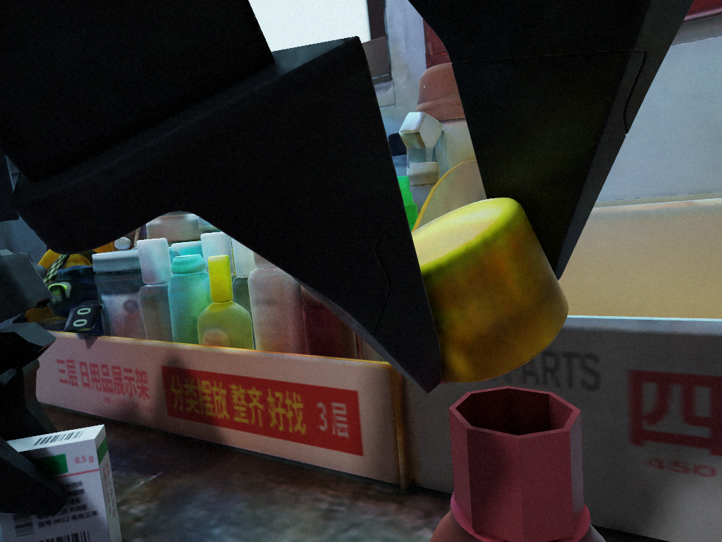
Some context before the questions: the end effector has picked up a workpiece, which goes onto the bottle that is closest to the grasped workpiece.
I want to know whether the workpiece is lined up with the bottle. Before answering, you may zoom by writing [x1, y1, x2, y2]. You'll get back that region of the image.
[360, 140, 720, 500]
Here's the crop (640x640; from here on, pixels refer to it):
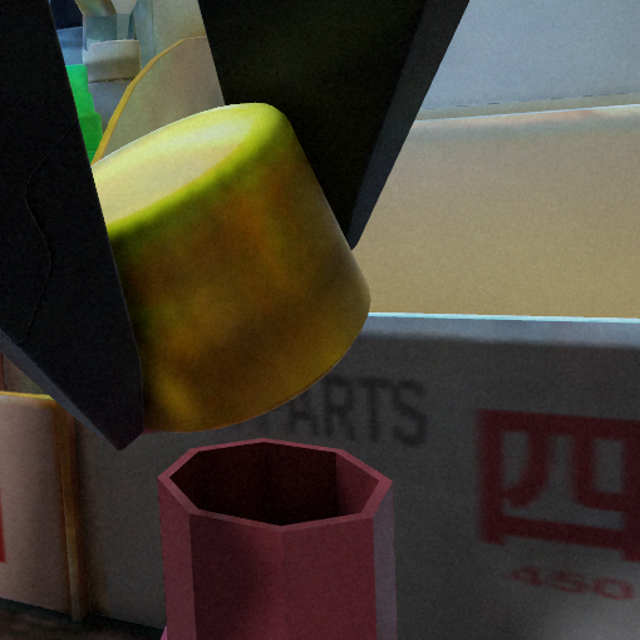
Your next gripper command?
Tilt the workpiece's upper end 21.8 degrees right and 15.6 degrees away from the camera, pivoting on its bottom. Move the workpiece 3.4 mm right and 2.9 mm away from the camera. Then guide it straight on.
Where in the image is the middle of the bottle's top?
[271, 479]
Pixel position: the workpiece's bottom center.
[237, 351]
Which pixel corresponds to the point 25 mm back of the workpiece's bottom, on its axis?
[145, 180]
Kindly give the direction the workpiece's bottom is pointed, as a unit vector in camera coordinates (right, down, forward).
[0.50, 0.83, 0.24]
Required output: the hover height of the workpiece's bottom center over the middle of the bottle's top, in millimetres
17.7 mm
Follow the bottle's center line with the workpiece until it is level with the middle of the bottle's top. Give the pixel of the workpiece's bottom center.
[244, 487]
